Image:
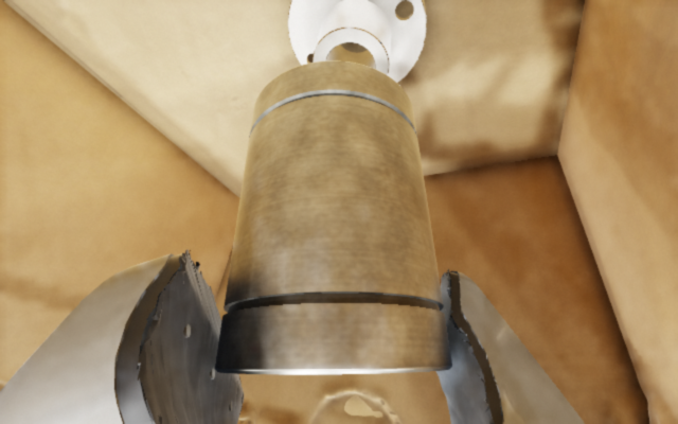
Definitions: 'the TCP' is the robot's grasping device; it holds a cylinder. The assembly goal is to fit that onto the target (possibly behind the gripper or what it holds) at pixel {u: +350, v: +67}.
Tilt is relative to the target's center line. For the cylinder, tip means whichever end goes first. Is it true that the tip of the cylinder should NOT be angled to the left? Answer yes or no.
yes

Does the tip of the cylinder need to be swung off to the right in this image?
Yes.

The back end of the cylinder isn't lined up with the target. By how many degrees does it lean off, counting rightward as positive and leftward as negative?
+8°

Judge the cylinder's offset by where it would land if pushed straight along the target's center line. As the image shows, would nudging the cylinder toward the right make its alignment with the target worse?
No

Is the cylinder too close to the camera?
No.

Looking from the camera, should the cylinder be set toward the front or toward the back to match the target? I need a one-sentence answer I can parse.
It should be set toward the front.

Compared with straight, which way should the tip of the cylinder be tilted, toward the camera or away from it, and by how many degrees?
Away from the camera, 5°
